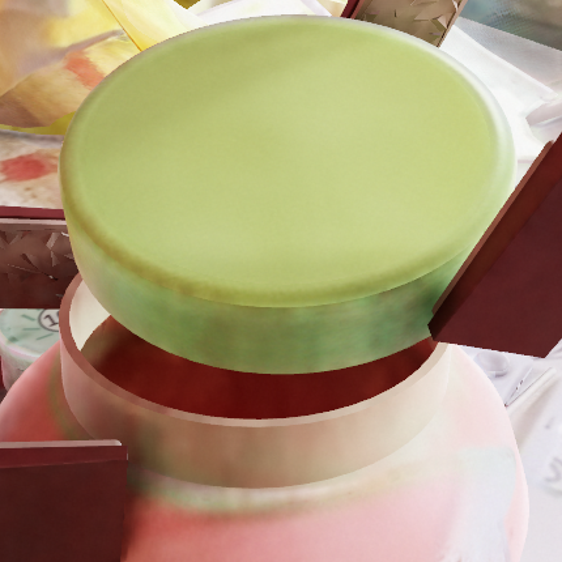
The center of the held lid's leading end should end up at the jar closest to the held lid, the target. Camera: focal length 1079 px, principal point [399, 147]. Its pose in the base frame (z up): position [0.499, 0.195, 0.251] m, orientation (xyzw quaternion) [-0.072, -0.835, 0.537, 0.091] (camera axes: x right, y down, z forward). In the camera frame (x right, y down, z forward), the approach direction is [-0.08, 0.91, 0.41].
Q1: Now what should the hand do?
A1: Tilt the held lid's tail end 3° to the right and 16° further from the camera, pivoting on its leading end. Shift the held lid 6 mm to the left and 1 mm nearer to the camera. Then guide it straight on.
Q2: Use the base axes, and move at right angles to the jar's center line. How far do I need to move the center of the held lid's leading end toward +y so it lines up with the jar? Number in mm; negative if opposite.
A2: 0
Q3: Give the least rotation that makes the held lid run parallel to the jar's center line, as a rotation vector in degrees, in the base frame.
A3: [15, -5, 0]
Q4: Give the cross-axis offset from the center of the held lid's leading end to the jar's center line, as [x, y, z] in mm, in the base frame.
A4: [5.7, 0.1, 0.0]
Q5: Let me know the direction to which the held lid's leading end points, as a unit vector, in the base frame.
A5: [-0.09, -0.26, -0.96]
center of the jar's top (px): [261, 301]
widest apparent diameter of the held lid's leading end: 440 px
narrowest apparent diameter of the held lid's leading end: 301 px
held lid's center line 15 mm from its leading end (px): [291, 140]
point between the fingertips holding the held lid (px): [424, 177]
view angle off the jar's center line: 58°
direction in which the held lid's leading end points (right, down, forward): [-0.04, 0.76, 0.65]
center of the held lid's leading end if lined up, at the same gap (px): [264, 200]
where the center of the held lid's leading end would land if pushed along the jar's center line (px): [289, 299]
